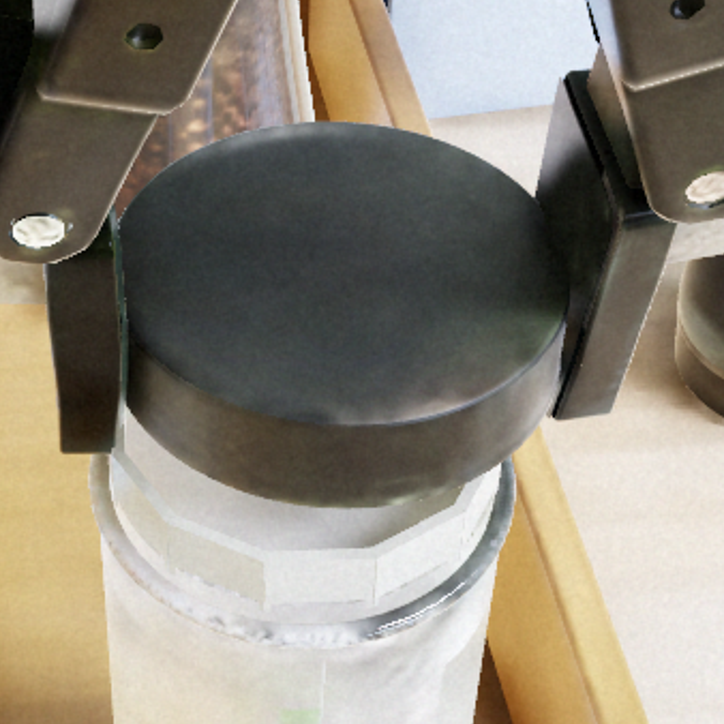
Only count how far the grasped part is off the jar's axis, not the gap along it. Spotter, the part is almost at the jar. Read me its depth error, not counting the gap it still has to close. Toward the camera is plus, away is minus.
-5.9 mm
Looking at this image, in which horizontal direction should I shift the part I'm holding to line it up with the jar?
To the left.
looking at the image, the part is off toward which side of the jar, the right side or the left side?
the right side
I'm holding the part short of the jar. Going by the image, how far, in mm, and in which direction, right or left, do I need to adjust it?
2.8 mm, left
